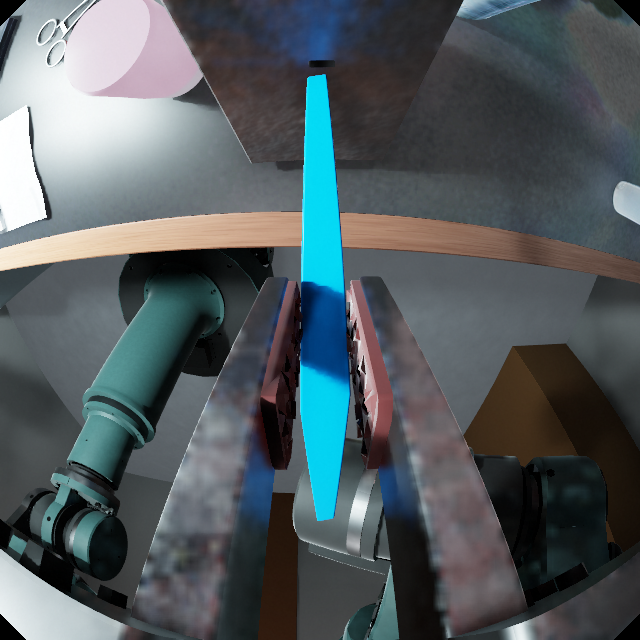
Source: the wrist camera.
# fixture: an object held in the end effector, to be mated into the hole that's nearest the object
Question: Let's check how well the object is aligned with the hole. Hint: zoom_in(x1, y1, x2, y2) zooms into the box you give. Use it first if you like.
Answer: zoom_in(230, 30, 370, 170)
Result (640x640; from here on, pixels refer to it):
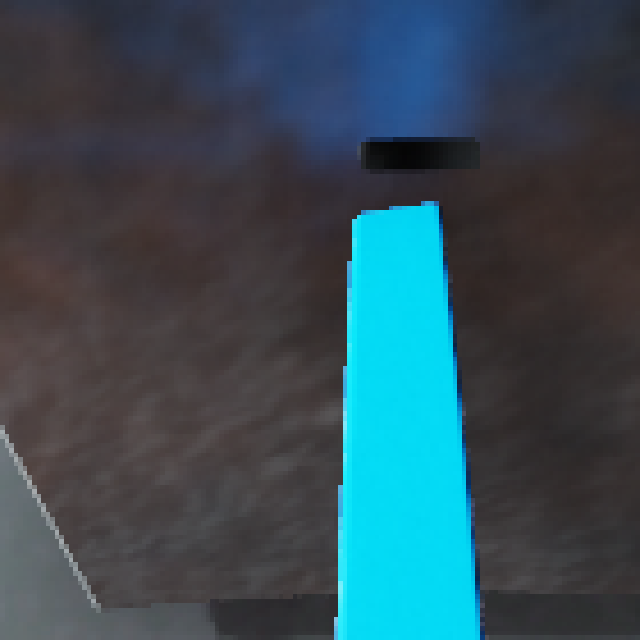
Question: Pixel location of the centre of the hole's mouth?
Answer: (420, 154)
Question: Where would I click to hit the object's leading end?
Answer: (398, 213)
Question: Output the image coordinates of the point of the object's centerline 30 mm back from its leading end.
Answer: (409, 561)
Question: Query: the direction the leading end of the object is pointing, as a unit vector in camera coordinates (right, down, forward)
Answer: [-0.02, -1.00, -0.06]
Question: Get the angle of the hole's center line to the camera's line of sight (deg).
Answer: 46°
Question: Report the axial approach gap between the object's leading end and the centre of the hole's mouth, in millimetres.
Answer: 3 mm
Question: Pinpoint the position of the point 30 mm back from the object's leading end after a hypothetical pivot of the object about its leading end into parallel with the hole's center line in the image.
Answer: (408, 569)
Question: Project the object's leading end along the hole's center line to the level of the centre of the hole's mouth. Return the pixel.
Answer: (397, 180)
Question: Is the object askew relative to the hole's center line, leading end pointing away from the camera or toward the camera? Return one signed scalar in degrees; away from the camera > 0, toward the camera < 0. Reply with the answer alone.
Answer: 2
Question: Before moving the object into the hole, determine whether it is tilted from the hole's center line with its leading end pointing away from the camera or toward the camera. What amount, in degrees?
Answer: away, 2°
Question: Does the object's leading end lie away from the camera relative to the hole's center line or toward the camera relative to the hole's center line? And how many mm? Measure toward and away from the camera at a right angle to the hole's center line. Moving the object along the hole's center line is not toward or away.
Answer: away, 3 mm
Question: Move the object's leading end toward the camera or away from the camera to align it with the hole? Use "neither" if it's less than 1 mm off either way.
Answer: toward
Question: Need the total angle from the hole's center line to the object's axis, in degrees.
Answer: 2°
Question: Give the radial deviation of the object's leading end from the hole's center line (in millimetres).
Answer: 3 mm
